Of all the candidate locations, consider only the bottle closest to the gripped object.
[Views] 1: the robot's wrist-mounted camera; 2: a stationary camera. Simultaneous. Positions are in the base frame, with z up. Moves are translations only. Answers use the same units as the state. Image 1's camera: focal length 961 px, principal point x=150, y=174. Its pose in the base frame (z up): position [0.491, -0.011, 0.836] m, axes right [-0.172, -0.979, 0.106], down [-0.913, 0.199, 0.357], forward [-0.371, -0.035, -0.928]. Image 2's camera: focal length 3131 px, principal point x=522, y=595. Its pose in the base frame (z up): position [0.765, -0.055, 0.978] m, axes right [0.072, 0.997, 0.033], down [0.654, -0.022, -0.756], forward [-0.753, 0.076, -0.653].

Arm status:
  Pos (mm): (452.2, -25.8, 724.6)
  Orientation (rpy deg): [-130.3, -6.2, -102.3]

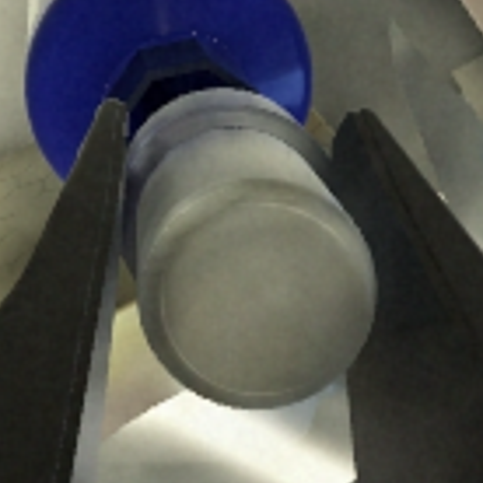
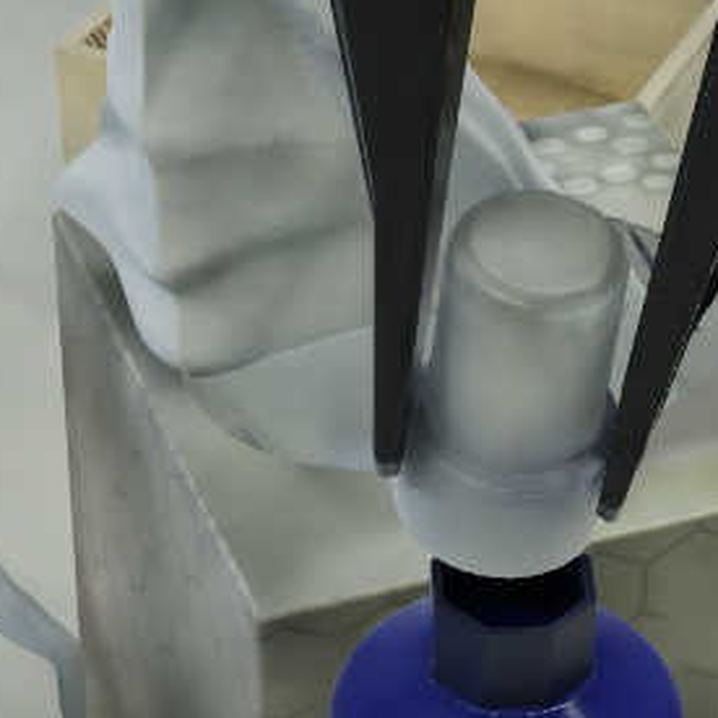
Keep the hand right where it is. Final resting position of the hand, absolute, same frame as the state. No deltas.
(452.2, -25.8, 724.6)

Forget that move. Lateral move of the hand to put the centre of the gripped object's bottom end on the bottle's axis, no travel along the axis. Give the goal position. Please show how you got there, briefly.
Now at (452.2, -25.8, 724.6)
Move by (5.0, 1.9, 0.0)
x: 452.2 + 5.0 = 457.2
y: -25.8 + 1.9 = -23.9
z: 724.6 + 0.0 = 724.6
=> (457.2, -23.9, 724.6)
